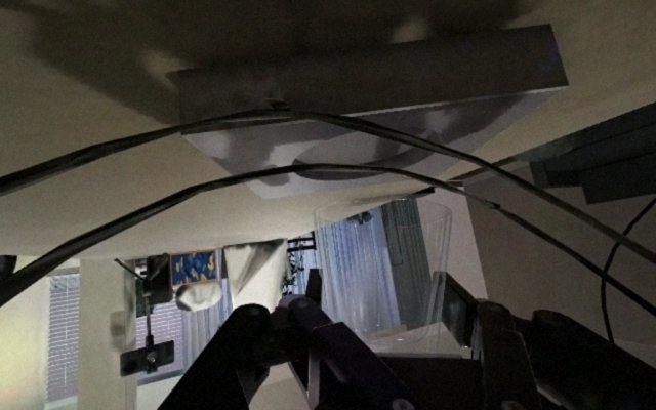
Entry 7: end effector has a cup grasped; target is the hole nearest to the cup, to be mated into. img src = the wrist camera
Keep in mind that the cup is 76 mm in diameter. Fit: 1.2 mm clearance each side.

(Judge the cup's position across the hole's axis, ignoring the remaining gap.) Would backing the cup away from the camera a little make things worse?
Yes

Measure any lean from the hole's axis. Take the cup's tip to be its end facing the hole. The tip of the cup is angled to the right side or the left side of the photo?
It is angled to the right side.

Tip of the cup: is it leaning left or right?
Right.

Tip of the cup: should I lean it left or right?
Left.

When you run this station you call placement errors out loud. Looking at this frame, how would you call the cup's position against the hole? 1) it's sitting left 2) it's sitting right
2

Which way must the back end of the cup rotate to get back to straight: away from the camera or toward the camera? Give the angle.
Away from the camera, 6°

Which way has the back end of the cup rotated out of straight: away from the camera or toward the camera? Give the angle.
Toward the camera, 6°
